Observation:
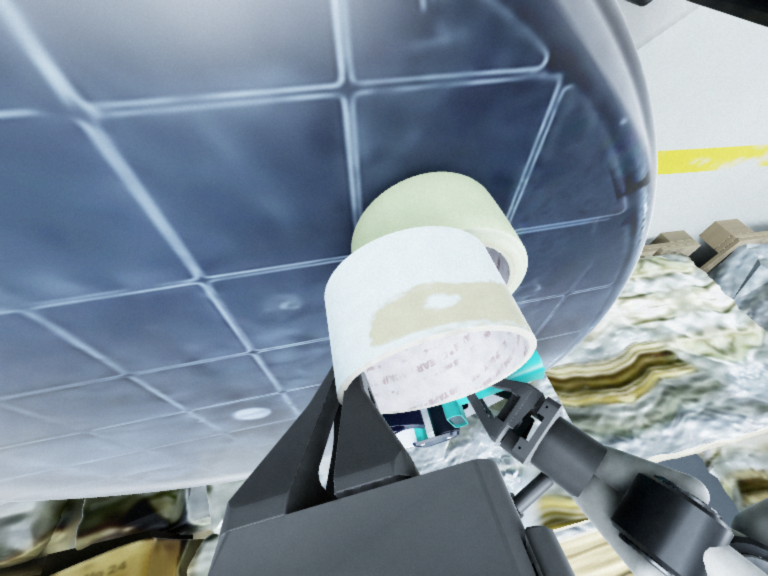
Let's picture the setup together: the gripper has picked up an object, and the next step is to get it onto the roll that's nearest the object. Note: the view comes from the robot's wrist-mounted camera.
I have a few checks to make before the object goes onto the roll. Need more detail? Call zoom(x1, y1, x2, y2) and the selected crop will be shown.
zoom(140, 30, 580, 470)
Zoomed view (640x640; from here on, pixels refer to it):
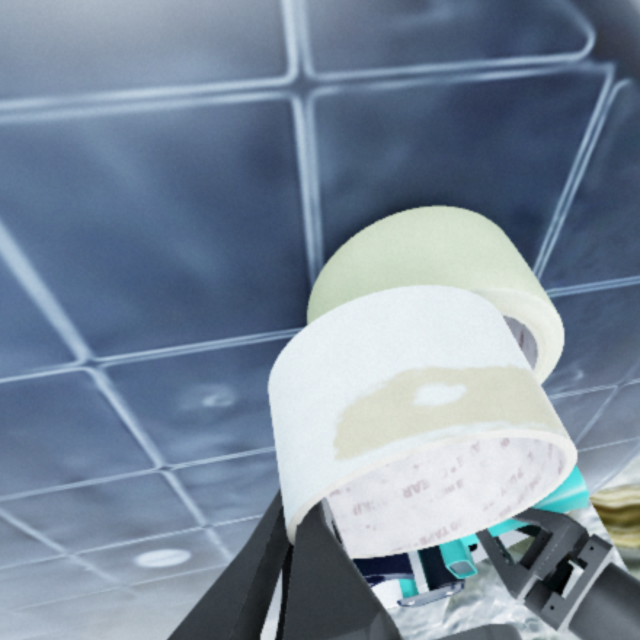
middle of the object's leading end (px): [390, 376]
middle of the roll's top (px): [445, 383]
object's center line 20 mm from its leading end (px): [405, 424]
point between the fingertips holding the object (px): [304, 492]
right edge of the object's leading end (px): [507, 333]
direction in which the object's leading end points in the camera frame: [-0.21, -0.79, 0.58]
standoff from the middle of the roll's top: 5.1 mm
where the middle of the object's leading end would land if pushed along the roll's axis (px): [386, 365]
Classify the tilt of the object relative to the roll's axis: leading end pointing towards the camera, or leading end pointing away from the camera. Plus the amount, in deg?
0.7° towards
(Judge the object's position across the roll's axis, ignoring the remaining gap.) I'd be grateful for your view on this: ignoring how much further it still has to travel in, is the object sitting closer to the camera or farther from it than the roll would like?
closer
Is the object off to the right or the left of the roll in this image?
The left
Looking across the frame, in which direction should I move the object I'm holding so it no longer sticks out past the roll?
To the right.
